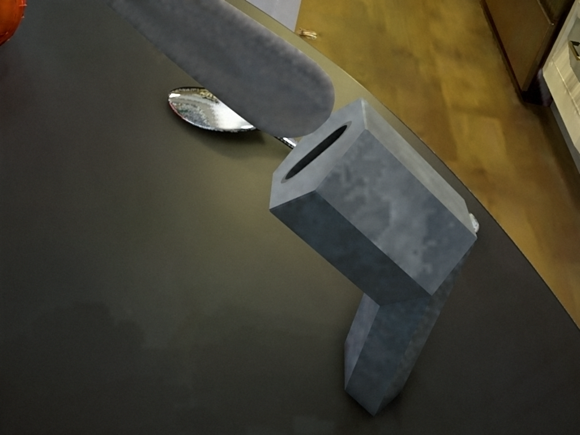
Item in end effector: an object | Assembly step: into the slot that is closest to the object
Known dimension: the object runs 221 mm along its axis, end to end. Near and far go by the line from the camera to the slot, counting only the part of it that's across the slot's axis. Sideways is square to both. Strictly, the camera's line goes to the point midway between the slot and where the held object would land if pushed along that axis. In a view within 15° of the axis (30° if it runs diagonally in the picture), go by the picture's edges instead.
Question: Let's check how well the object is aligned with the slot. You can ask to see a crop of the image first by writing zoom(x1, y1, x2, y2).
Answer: zoom(90, 0, 450, 360)
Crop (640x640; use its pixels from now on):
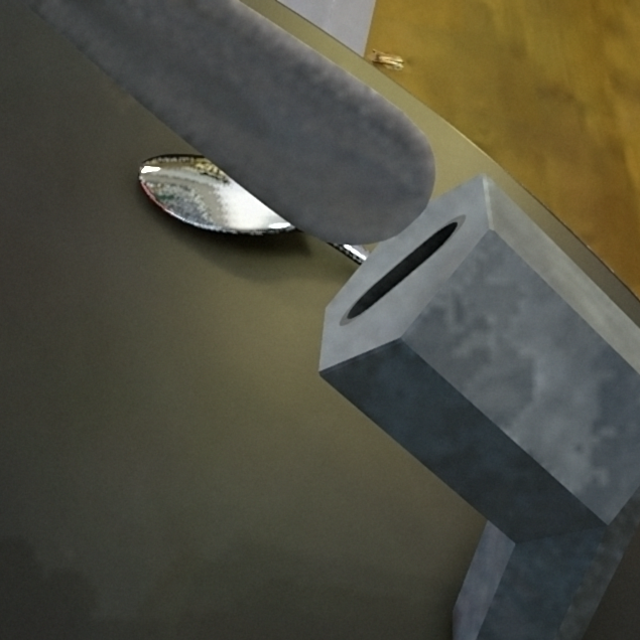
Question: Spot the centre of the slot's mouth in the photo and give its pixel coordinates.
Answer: (400, 271)
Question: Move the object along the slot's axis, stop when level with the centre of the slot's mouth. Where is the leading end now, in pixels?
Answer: (451, 255)
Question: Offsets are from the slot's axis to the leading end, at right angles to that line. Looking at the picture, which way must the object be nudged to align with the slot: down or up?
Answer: Down
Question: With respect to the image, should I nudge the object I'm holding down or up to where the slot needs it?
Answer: down
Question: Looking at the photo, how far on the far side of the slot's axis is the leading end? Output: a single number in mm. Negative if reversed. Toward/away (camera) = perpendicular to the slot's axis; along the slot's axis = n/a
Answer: -10.7
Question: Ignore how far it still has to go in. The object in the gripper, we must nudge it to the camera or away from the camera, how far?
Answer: Away from the camera, 10.7 mm.
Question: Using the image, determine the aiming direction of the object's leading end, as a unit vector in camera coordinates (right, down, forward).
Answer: [0.73, 0.45, 0.52]
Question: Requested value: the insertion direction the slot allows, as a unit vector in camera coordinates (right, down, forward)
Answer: [0.70, 0.61, 0.36]
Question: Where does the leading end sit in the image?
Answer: (413, 219)
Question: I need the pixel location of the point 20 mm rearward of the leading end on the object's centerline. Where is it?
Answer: (300, 136)
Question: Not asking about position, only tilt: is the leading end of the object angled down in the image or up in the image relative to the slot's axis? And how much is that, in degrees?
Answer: 7° up
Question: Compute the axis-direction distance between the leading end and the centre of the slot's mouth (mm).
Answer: 7.5
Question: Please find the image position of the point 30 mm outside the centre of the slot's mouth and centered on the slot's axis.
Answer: (247, 128)
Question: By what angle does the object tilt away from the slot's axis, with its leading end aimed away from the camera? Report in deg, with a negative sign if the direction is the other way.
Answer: 11
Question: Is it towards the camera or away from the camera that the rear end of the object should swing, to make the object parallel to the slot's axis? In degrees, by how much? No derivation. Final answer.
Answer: 11° away
